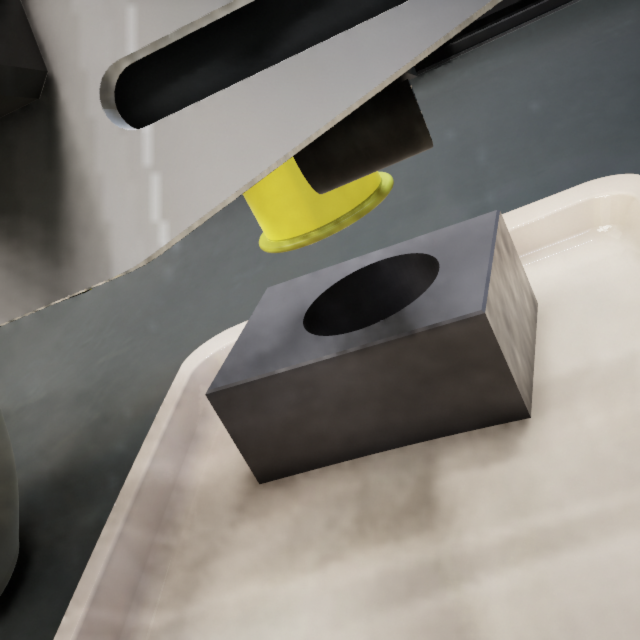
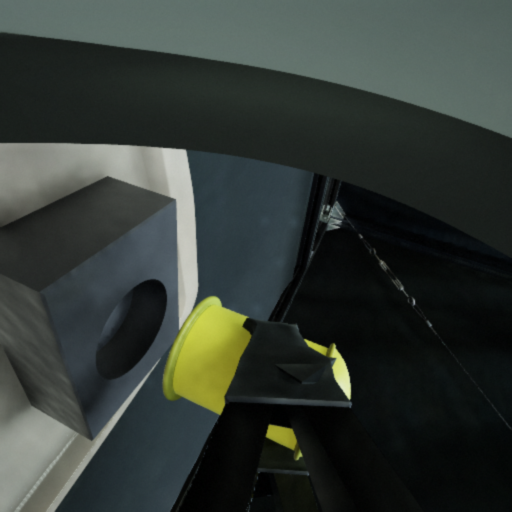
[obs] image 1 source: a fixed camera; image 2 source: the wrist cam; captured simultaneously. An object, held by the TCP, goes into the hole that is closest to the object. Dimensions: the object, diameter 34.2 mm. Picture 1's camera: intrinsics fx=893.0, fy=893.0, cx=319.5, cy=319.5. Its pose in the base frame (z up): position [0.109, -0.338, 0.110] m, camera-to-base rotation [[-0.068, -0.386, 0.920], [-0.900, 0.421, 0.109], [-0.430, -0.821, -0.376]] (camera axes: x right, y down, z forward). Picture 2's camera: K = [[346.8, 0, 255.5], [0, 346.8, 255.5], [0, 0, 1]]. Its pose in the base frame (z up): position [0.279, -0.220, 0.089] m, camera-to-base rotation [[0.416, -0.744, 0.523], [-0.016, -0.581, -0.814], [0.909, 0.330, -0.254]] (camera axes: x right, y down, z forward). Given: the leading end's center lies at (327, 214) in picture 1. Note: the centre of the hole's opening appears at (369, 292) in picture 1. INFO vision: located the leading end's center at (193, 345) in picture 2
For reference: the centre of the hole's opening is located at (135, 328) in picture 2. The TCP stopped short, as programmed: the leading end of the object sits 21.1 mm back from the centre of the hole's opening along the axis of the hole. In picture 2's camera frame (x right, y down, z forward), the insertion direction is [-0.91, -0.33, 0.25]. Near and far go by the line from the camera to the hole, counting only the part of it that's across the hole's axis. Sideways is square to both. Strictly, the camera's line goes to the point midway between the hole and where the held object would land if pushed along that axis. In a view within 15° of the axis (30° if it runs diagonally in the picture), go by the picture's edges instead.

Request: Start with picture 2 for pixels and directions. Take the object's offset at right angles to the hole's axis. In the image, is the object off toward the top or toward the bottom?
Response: Top
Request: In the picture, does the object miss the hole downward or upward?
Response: It misses upward in the picture.
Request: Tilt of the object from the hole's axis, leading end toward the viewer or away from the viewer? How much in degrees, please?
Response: Away, 1°
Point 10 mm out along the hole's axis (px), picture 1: (352, 256)
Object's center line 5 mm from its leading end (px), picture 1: (317, 195)
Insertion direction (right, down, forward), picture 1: [0.43, 0.82, 0.38]
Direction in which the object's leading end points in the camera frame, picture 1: [0.45, 0.82, 0.36]
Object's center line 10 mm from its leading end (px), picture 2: (221, 357)
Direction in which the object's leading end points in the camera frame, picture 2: [-0.91, -0.31, 0.26]
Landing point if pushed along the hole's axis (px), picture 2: (139, 321)
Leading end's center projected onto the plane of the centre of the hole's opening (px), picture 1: (364, 291)
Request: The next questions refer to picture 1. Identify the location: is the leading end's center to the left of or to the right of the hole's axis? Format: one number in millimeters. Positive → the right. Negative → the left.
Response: -1.0
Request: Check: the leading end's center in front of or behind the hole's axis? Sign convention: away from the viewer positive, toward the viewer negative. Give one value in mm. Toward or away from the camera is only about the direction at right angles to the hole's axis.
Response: 2.5
